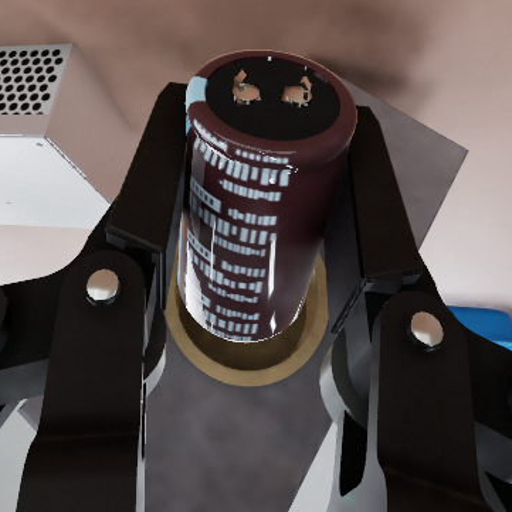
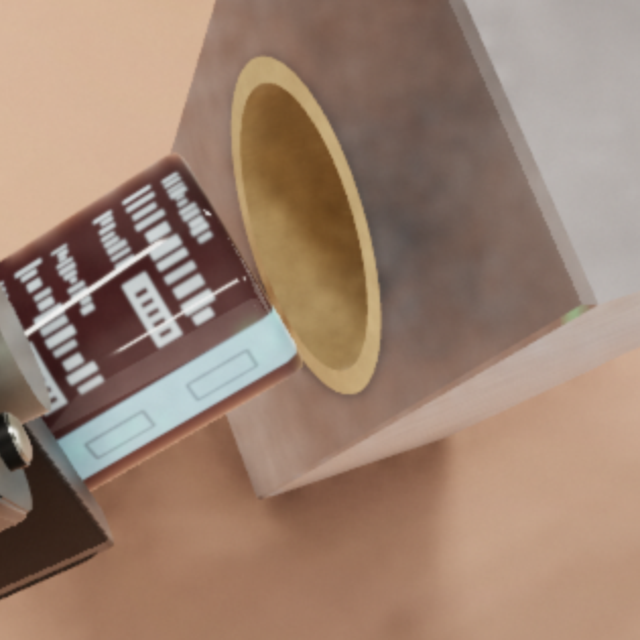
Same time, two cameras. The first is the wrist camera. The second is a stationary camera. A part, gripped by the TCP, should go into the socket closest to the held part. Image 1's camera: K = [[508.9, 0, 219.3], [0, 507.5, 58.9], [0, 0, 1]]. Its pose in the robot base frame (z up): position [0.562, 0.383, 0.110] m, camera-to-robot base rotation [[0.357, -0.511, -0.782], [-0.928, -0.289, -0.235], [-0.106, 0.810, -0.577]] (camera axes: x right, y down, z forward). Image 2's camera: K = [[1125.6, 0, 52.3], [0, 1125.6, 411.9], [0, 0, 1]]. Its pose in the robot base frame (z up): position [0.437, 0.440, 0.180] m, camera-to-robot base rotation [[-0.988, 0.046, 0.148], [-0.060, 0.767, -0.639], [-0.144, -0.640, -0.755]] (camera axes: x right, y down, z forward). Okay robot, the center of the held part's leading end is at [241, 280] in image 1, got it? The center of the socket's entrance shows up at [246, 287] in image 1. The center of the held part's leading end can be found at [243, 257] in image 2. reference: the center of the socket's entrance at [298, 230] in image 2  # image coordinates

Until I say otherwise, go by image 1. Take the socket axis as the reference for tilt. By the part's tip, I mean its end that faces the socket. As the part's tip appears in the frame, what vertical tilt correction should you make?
Tip tilted up

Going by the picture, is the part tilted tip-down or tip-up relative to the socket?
tip-down

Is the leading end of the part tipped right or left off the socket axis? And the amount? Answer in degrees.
Left, 3°

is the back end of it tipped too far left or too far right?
right

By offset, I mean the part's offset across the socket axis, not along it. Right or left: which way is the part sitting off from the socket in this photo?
left

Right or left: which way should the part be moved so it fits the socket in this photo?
right
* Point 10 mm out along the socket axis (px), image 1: [248, 279]
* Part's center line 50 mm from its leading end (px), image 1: [265, 135]
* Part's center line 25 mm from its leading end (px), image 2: [79, 356]
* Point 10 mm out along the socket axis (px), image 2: [226, 253]
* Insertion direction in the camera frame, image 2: [0.95, -0.31, 0.08]
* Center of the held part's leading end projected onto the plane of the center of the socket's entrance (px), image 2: [304, 238]
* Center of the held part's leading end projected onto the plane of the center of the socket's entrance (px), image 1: [239, 287]

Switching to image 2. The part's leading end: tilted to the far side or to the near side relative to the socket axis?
Near side

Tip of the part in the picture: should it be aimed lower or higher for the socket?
lower

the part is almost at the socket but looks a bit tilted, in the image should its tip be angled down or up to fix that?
its tip should be angled down.
